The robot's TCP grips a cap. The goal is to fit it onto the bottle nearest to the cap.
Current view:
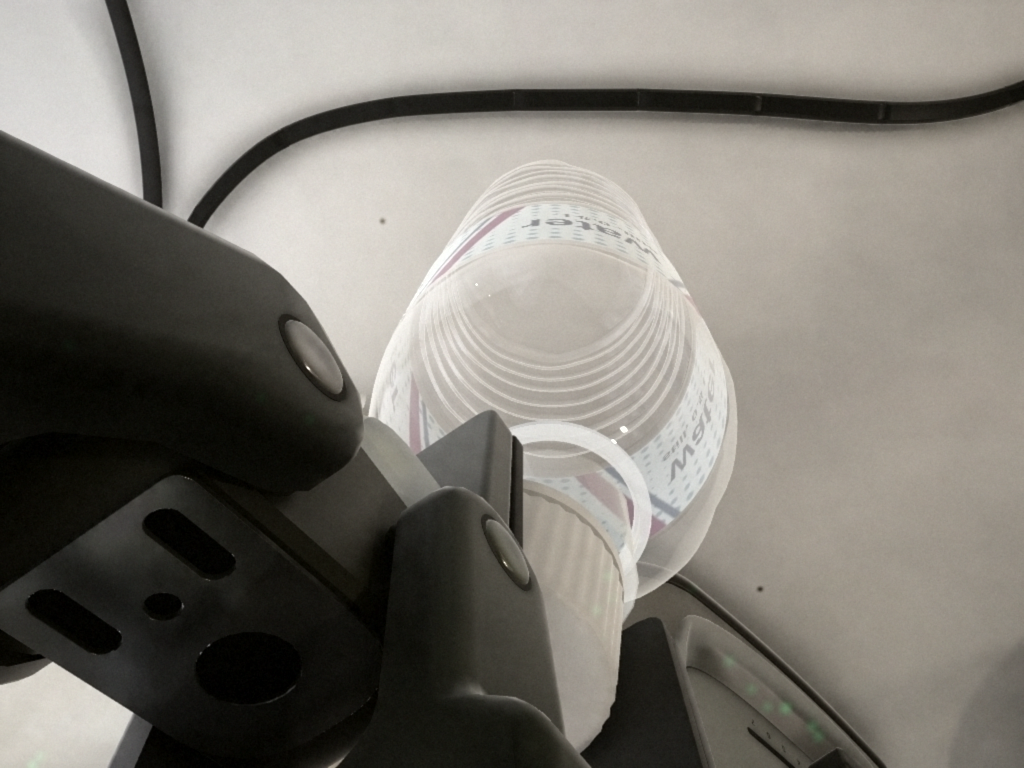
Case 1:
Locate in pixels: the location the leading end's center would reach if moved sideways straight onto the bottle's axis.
(547, 599)

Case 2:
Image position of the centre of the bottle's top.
(547, 581)

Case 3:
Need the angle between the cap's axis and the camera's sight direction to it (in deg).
34

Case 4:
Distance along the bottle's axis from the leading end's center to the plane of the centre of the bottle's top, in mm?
3.9 mm

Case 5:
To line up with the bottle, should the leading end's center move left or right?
right

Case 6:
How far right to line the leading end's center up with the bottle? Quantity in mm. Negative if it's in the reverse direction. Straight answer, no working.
4.8

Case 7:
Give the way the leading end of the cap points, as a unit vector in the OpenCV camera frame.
[0.14, -0.35, 0.93]

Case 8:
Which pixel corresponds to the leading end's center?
(507, 581)

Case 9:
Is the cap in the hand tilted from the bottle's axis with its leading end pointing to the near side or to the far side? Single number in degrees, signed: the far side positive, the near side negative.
-1

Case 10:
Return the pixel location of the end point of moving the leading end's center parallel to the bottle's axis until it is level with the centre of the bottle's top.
(509, 563)

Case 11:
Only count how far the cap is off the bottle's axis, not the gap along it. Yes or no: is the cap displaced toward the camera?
Yes

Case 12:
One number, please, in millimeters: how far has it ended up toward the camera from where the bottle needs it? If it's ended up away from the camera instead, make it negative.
+2.2 mm

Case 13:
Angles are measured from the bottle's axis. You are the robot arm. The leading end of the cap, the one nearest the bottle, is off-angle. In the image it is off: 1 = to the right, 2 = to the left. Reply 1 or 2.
1

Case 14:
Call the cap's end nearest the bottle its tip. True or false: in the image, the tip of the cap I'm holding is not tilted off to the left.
True

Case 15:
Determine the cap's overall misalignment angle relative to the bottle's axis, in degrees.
6
